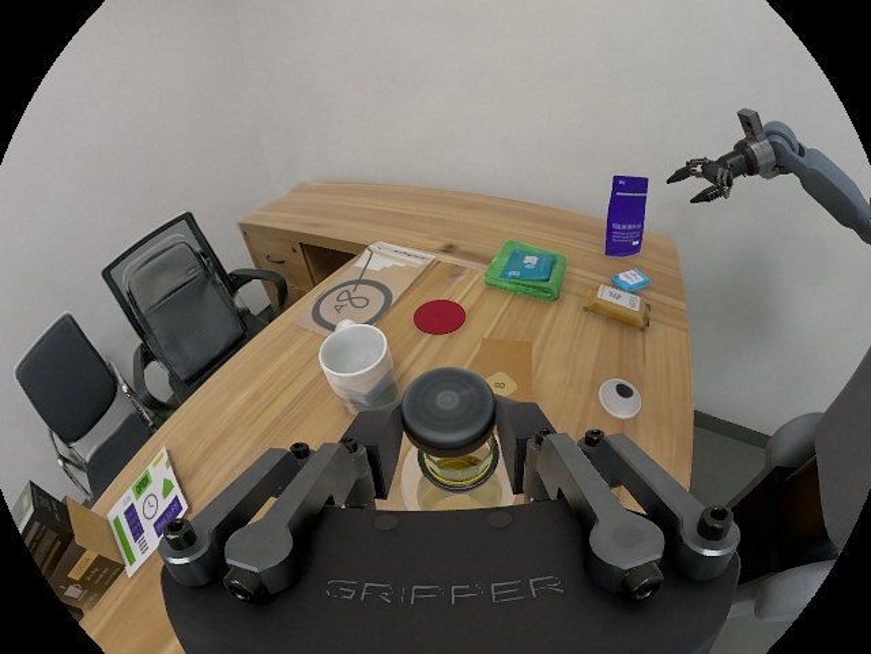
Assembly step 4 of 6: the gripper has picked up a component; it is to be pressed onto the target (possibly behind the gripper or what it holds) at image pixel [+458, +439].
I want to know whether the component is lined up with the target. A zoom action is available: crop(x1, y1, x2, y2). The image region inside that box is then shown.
crop(390, 360, 540, 510)
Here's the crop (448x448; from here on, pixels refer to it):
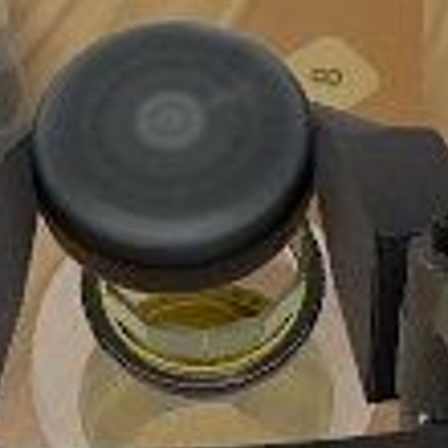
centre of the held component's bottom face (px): (175, 171)
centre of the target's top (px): (202, 237)
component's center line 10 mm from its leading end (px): (171, 133)
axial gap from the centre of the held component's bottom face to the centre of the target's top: 17.7 mm
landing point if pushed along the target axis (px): (179, 227)

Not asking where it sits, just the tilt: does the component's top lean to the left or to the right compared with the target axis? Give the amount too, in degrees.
left, 1°

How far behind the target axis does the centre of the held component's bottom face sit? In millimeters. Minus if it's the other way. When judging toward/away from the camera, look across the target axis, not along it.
2.0
